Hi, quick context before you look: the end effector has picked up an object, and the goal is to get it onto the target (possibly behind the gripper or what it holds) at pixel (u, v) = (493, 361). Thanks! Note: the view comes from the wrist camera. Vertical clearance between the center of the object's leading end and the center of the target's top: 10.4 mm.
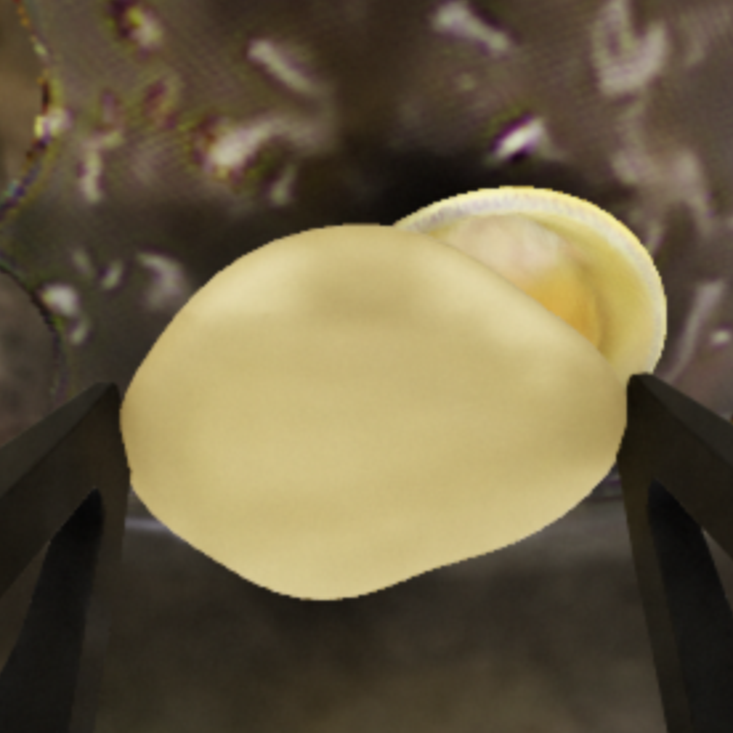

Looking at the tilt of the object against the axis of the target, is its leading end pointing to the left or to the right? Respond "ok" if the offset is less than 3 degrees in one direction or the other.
Right
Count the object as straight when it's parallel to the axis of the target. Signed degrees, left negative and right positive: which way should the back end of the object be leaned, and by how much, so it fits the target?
+5°
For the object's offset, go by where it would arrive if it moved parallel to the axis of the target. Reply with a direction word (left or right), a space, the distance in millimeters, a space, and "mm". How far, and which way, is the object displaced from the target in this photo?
left 17.7 mm
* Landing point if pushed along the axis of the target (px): [370, 370]
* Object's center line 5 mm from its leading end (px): [376, 448]
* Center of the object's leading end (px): [375, 418]
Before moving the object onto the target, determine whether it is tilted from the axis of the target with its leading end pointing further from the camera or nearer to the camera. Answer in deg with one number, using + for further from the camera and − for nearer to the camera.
-10
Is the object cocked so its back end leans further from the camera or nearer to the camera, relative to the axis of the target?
Further
